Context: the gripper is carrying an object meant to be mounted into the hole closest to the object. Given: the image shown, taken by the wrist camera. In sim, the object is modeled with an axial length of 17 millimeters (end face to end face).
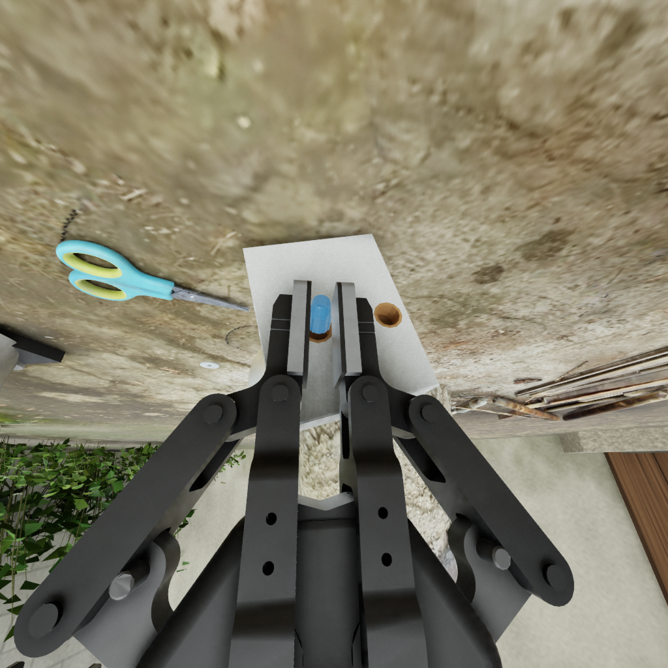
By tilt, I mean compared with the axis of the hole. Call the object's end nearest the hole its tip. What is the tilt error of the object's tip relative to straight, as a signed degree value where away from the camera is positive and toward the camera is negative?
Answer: -9°
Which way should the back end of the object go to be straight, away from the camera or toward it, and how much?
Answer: Toward the camera, 9 degrees.
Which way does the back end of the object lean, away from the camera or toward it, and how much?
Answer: Away from the camera, 9 degrees.
